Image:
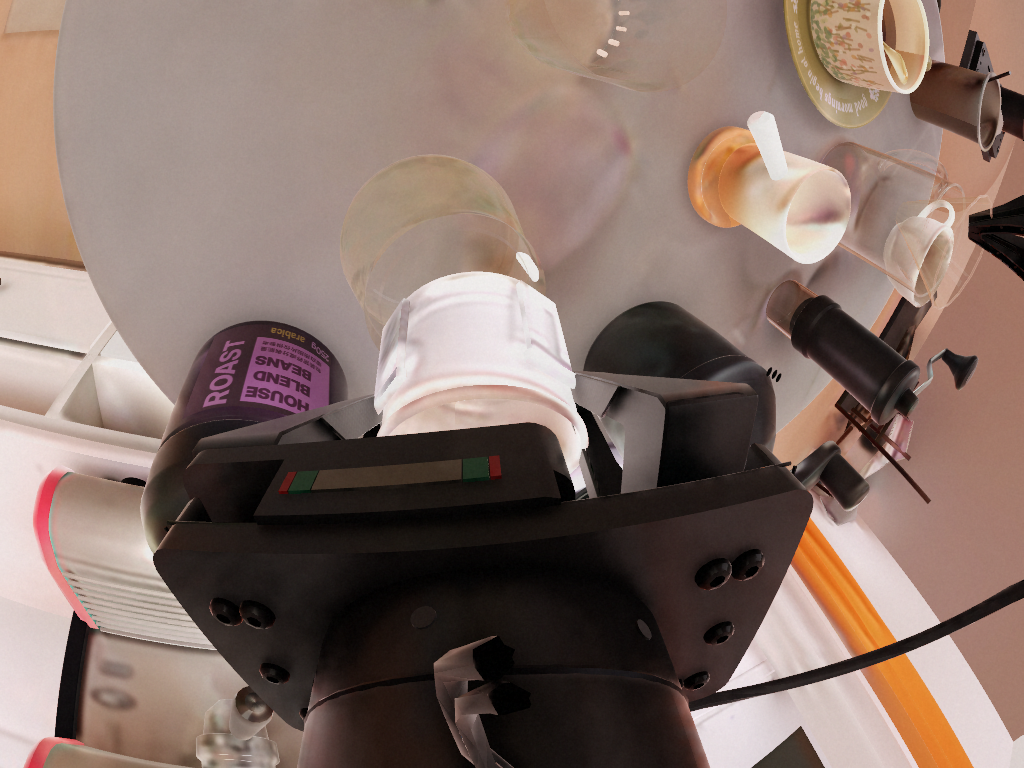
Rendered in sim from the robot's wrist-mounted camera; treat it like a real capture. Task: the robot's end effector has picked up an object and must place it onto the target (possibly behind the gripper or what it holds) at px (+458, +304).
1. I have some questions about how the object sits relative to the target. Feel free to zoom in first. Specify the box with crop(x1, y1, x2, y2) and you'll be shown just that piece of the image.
crop(260, 70, 640, 450)
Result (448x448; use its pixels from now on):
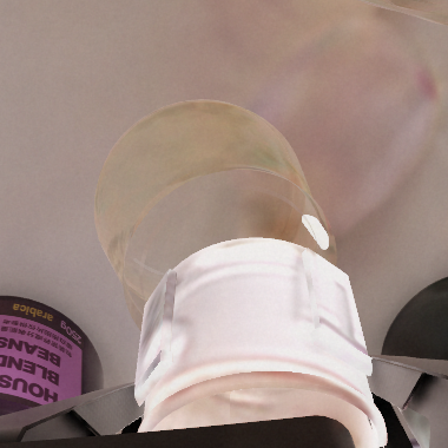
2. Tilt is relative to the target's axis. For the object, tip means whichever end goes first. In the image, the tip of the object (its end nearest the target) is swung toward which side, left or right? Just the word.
right
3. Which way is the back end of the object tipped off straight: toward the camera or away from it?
The back end is tipped away from the camera.
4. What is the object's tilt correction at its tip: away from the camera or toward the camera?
The tip needs 8° away from the camera.
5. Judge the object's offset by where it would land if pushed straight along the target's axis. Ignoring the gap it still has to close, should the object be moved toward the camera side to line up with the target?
Yes
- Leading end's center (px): (252,315)
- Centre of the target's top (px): (233,276)
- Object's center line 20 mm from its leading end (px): (255,363)
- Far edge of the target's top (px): (270,354)
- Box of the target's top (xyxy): [122, 169, 336, 365]
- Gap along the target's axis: 10.1 mm
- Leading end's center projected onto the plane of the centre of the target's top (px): (245,300)
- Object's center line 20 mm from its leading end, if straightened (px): (268,350)
